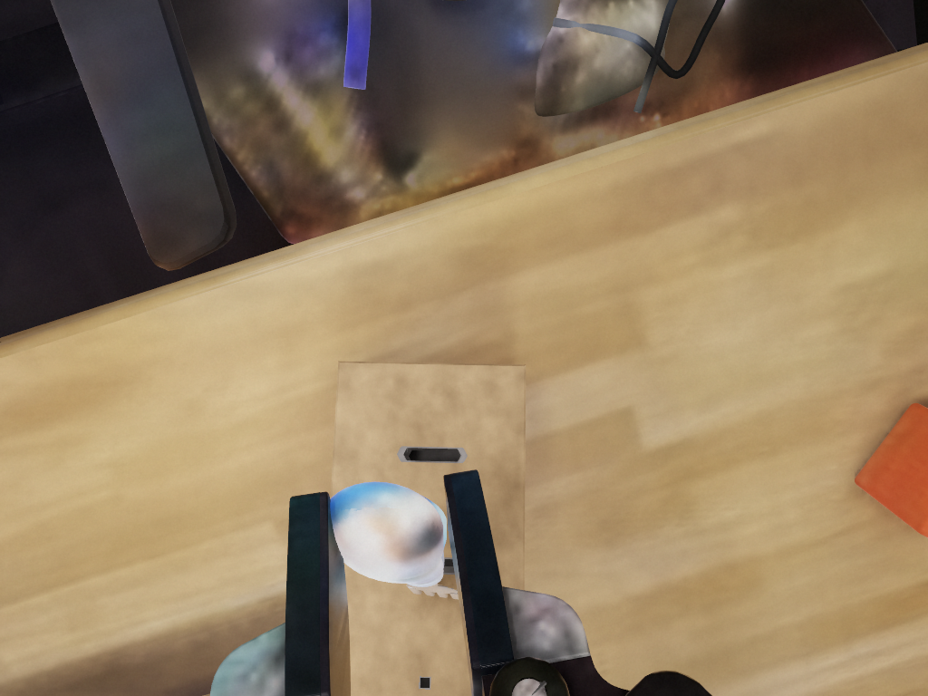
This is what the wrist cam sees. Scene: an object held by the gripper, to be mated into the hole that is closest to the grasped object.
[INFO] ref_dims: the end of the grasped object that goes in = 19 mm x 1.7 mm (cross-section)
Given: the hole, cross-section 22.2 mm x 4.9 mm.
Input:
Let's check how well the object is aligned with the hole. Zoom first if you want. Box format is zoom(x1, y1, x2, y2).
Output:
zoom(360, 510, 530, 680)
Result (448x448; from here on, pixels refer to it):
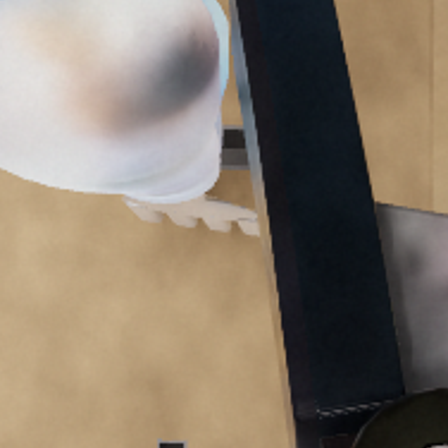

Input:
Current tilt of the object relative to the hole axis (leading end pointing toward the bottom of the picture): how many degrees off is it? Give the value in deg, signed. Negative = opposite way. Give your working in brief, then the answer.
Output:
Leading end at (203, 223)
50 mm back along its center line: (169, 176)
If it were straight, that would be at (176, 293)
The difference has a component of 114.7 px toward the top of the picture
At about 9.27 px/mm, that's 114.7 / 9.27 = 12.4 mm
Its rear end leans asin(12.4 / 50) = 14° that way, so its leading end points toward the bottom of the picture
So: 14

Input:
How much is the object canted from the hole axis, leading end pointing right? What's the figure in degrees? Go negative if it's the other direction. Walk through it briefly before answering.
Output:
Leading end at (203, 223)
50 mm back along its center line: (169, 176)
If it were straight, that would be at (176, 293)
The difference has a component of 9.0 px left
At about 8.77 px/mm, that's 9.0 / 8.77 = 1.0 mm
Its rear end leans asin(1.0 / 50) = 1° that way, so its leading end points right
So: 1

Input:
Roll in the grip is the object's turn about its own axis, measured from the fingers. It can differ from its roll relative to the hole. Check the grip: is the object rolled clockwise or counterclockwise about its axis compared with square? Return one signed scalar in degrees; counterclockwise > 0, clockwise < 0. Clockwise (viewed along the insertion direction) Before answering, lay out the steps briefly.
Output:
Across its leading end, its midline runs from (202, 229) to (204, 217)
Square in the fingers, that would run from (204, 229) to (202, 217)
So it's rolled about 17° clockwise
So: -17

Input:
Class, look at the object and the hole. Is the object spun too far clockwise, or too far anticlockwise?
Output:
clockwise

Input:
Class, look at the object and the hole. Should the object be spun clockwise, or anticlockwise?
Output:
anticlockwise

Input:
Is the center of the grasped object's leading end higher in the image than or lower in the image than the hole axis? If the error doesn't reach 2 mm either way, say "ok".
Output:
lower

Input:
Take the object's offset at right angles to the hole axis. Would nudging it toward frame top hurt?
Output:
No

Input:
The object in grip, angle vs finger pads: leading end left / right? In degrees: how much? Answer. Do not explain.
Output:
4 deg right
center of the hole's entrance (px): (181, 146)
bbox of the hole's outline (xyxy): [103, 126, 259, 165]
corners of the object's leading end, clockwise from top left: (142, 209), (266, 225), (264, 237), (140, 221)
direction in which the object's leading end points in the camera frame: [0.04, 0.43, 0.90]

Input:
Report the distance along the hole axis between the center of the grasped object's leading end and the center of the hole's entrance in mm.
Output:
Can't tell exactly from nearly end-on: roughly 0 to 14 mm. A look from the side would help.
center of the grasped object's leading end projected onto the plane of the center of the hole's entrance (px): (204, 219)
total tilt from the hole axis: 14 deg
